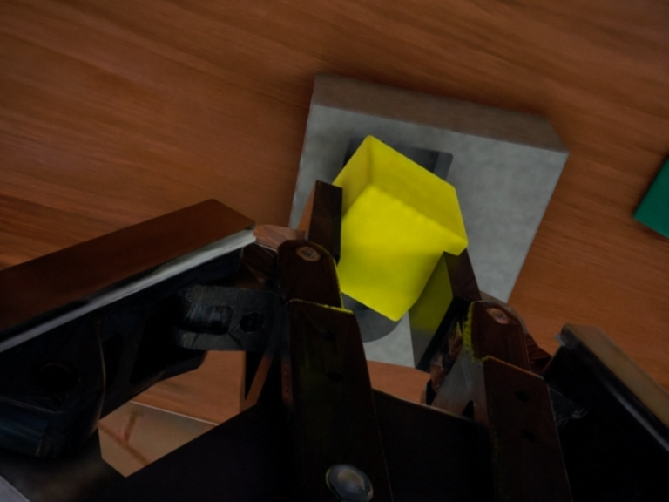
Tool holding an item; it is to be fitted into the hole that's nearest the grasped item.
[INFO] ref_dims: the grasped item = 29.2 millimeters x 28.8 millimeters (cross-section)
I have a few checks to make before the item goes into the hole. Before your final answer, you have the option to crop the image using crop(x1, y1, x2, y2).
crop(280, 120, 510, 350)
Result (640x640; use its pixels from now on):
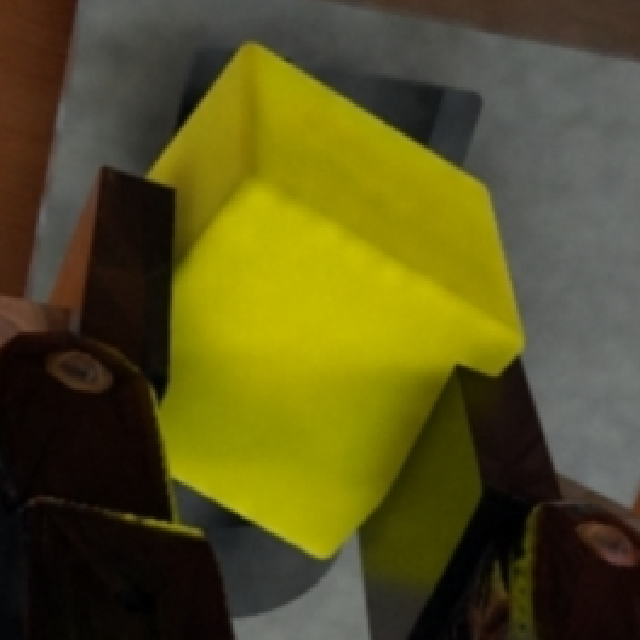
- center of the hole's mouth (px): (305, 199)
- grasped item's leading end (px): (285, 220)
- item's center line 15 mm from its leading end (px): (288, 296)
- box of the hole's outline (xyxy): [137, 38, 485, 345]
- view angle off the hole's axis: 27.2°
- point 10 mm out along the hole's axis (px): (310, 245)
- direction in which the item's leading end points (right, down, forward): [0.04, -0.53, 0.84]
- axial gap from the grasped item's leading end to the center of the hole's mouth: 9 mm
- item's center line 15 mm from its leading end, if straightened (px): (291, 296)
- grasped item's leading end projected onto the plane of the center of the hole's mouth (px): (282, 180)
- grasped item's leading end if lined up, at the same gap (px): (310, 239)
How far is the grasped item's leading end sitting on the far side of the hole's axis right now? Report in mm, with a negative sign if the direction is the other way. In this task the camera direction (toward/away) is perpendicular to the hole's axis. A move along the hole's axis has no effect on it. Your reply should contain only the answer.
-2
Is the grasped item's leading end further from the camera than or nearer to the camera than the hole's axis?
nearer
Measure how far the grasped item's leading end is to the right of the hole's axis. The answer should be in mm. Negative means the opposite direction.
-2
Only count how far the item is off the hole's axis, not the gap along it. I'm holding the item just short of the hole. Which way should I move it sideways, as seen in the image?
Right.
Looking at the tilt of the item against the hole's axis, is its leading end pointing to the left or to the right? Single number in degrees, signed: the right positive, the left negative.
1.0
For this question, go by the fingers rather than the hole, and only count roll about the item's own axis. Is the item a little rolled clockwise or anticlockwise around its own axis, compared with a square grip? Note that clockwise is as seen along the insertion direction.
clockwise
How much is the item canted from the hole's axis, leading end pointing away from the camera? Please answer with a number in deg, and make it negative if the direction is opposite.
0.0
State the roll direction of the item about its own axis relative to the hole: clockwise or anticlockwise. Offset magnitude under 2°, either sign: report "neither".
clockwise
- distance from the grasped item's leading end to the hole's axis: 3 mm
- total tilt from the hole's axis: 1.0°
